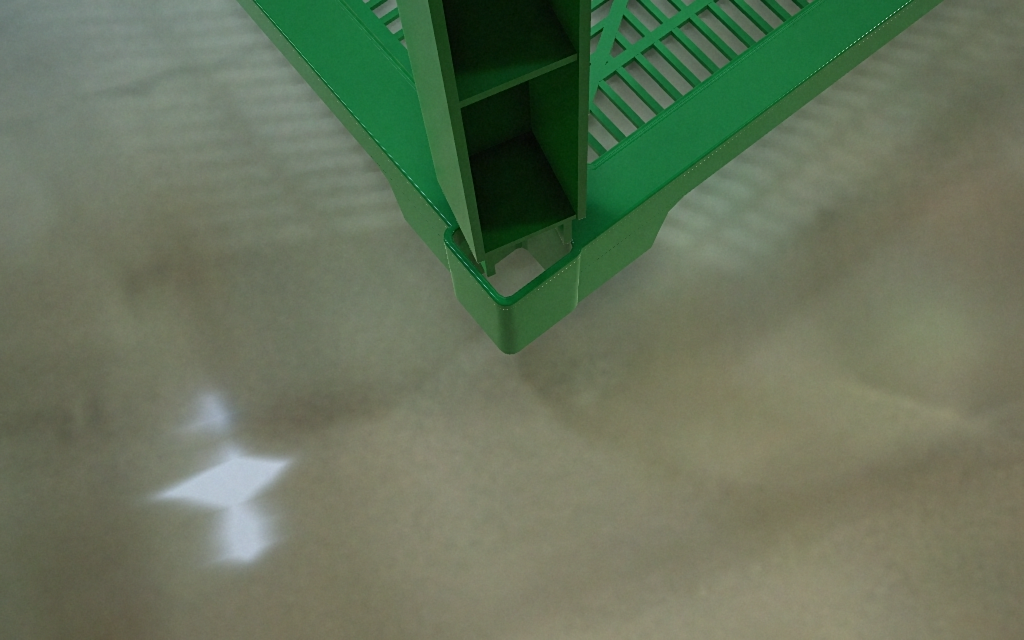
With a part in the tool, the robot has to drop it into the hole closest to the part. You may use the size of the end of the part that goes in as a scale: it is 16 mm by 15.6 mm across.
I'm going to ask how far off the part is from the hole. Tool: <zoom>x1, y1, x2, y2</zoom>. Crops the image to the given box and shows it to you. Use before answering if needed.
<zoom>380, 50, 680, 350</zoom>
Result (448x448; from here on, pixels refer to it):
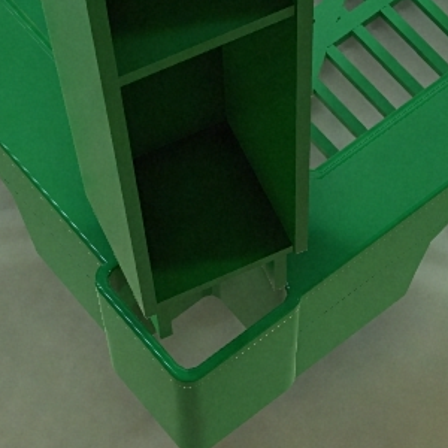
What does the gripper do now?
Twist the part 14° counterclockwise, as seen from its tail end. Then push it straight in.
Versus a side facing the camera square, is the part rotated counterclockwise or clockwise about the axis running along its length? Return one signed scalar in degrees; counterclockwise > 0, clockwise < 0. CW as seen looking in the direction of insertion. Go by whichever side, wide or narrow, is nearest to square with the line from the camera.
18
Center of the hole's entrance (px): (197, 284)
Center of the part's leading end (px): (195, 257)
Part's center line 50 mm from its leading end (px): (167, 9)
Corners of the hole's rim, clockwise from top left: (101, 276), (208, 199), (293, 293), (186, 374)
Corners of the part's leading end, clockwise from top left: (106, 228), (229, 176), (286, 286), (161, 340)
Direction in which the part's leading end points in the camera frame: [0.05, 0.36, 0.93]
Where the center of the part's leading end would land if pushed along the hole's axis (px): (197, 282)
